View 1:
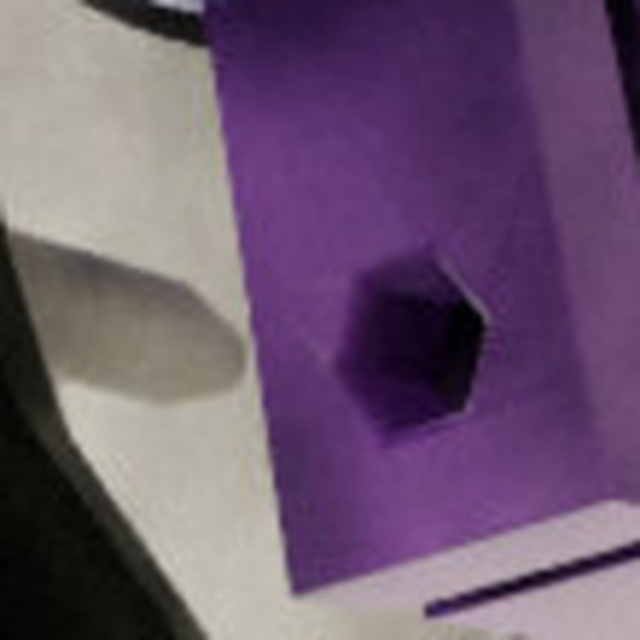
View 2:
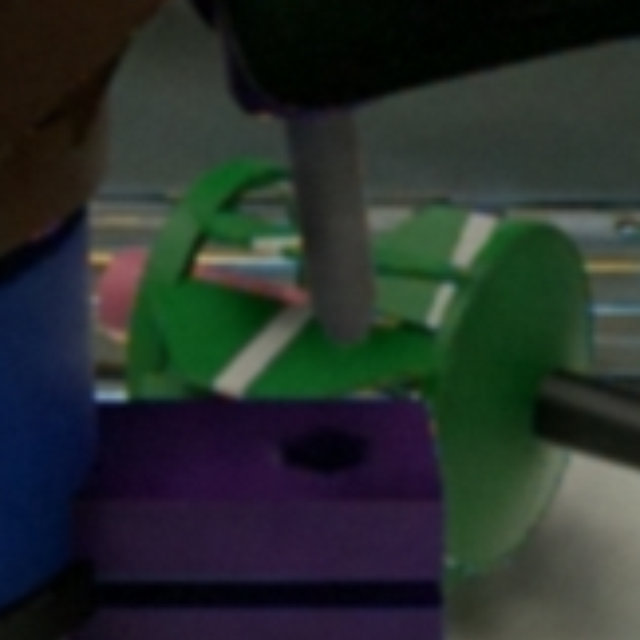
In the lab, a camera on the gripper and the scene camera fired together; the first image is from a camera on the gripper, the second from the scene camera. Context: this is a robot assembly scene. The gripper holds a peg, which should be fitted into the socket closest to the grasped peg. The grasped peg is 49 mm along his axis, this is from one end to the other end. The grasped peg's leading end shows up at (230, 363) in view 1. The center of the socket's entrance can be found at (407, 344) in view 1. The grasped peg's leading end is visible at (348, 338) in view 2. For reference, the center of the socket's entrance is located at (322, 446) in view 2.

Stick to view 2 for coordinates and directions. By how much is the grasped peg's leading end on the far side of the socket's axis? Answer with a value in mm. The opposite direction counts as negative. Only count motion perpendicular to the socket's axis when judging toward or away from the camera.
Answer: -2
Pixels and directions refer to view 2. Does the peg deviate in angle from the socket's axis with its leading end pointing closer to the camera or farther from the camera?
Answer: farther
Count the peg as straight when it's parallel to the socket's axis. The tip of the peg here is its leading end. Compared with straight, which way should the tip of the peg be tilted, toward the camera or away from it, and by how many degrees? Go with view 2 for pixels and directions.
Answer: Toward the camera, 6°
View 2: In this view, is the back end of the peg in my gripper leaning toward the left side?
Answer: Yes
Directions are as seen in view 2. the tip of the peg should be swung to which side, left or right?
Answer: left
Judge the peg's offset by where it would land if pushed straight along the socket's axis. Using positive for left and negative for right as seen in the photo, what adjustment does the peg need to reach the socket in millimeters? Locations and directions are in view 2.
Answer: +2 mm
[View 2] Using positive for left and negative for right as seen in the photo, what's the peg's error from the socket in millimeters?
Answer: -2 mm
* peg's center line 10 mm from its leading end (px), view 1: (60, 312)
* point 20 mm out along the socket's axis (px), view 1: (113, 277)
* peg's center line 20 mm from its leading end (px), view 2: (321, 128)
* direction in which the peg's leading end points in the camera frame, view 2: [0.14, 0.93, 0.34]
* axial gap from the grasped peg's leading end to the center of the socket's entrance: 11 mm
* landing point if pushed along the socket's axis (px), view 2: (348, 455)
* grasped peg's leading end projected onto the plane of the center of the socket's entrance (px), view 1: (389, 397)
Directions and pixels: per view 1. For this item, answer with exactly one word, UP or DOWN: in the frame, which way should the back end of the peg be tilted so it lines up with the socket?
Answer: DOWN
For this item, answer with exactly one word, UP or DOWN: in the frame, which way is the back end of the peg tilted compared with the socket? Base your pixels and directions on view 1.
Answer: UP
